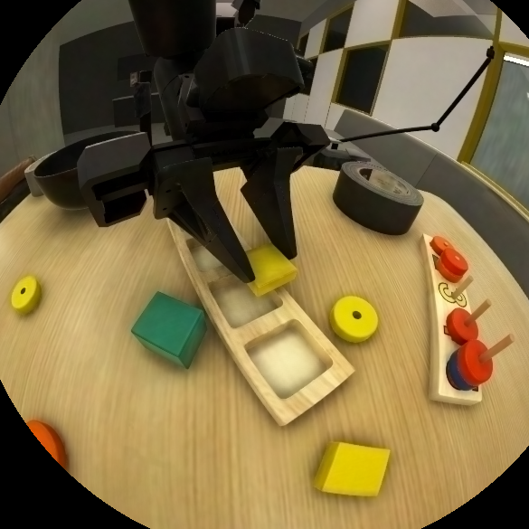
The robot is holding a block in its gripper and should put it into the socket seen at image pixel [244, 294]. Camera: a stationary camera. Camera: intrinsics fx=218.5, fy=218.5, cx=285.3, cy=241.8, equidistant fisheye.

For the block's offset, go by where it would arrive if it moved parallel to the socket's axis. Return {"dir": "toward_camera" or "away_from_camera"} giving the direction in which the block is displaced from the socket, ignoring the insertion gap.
{"dir": "away_from_camera"}
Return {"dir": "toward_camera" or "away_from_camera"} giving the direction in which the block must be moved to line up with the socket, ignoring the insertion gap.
{"dir": "toward_camera"}
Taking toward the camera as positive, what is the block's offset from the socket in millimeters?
-16.1 mm
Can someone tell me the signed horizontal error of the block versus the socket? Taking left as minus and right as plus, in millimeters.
+11.3 mm
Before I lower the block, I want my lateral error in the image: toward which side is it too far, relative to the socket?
The right.
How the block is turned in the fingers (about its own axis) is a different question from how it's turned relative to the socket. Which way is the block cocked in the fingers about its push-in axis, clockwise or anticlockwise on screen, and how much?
clockwise, 6°
